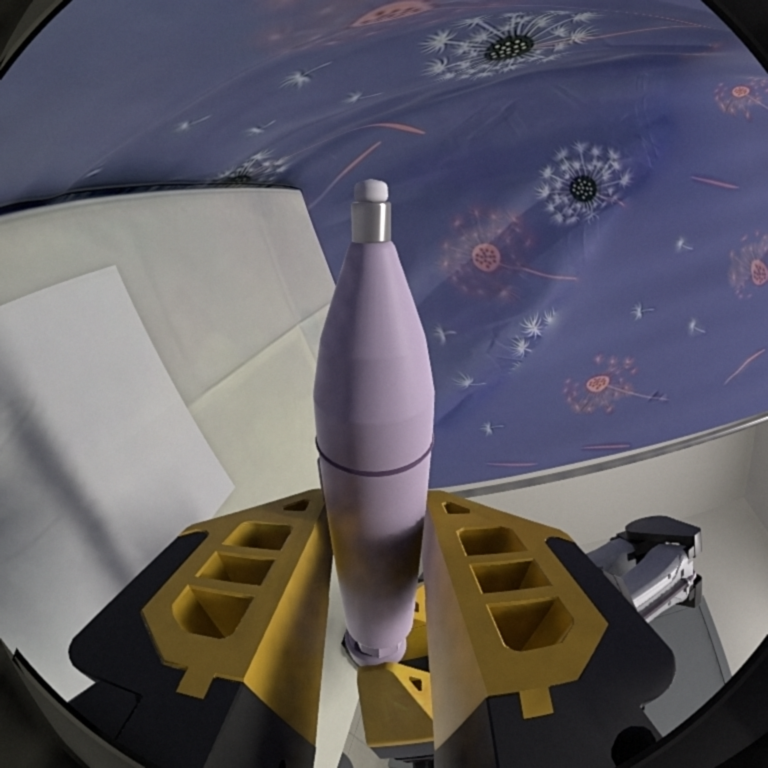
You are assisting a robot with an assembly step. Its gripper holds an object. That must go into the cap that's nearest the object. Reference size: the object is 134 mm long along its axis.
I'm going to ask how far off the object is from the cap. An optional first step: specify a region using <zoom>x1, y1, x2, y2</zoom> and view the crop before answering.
<zoom>310, 540, 480, 710</zoom>
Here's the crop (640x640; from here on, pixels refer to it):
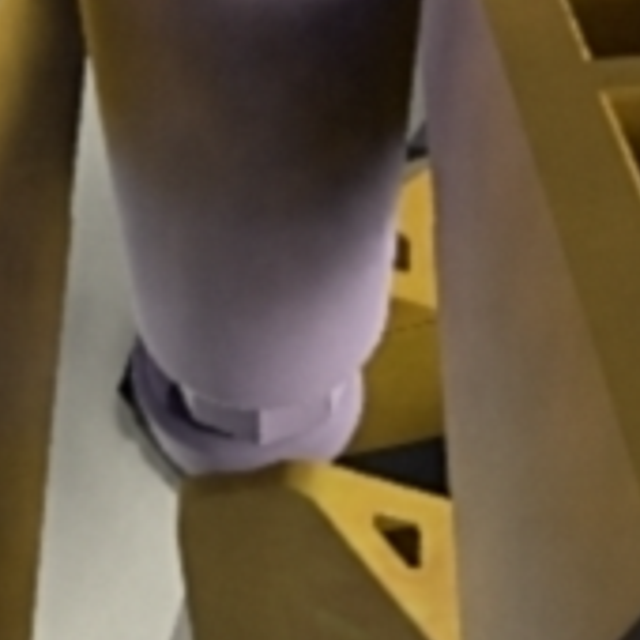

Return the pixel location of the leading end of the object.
[263, 365]

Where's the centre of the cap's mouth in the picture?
[241, 353]

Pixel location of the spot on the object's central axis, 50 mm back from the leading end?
[254, 73]

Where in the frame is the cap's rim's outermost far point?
[218, 276]

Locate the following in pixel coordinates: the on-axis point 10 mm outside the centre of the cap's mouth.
[227, 307]

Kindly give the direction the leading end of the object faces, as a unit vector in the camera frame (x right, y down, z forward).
[0.00, 0.88, 0.48]

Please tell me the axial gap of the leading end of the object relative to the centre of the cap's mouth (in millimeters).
1.8 mm

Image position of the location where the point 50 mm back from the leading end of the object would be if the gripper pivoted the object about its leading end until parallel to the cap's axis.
[179, 61]

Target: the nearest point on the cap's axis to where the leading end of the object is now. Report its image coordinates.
[238, 345]

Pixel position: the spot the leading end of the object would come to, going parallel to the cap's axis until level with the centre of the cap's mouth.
[265, 372]

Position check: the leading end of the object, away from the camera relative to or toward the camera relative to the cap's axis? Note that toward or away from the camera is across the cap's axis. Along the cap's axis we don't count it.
Toward

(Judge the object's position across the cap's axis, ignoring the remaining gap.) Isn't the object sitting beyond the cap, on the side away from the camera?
No

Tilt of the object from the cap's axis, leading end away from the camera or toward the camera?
Away
